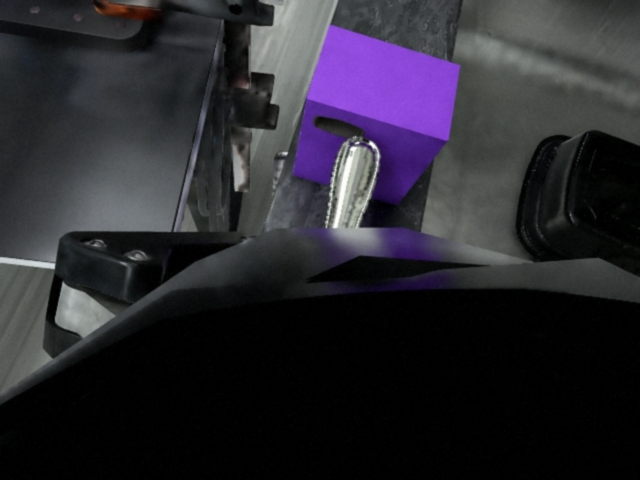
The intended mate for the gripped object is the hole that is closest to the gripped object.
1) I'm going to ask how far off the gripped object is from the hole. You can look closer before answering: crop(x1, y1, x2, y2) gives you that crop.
crop(290, 80, 460, 250)
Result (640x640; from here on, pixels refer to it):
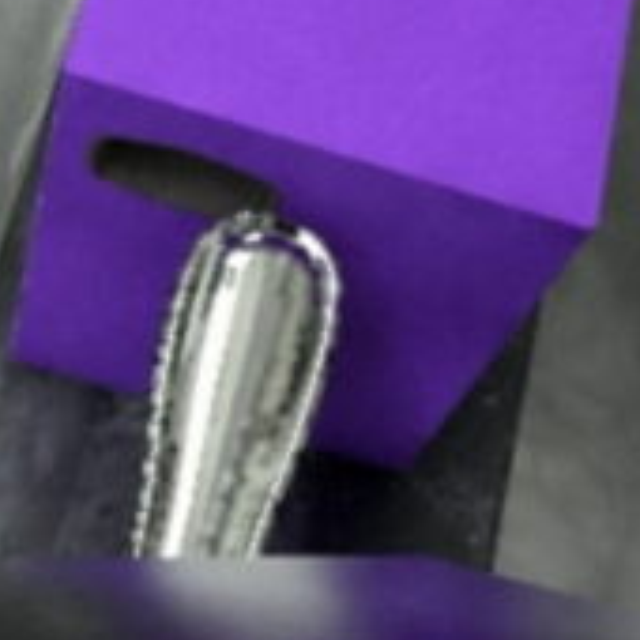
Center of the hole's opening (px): [183, 180]
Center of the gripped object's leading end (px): [276, 223]
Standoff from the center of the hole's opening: 1.7 mm
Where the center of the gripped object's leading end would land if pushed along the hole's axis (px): [279, 211]
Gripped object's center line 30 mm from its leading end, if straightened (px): [223, 440]
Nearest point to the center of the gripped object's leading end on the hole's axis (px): [180, 192]

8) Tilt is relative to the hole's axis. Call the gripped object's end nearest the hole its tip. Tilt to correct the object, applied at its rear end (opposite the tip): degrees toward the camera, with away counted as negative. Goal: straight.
8°

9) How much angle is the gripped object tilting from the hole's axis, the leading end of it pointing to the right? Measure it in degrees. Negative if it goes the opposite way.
0

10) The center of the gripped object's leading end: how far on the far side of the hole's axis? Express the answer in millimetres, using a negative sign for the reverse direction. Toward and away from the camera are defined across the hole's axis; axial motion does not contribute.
1.2
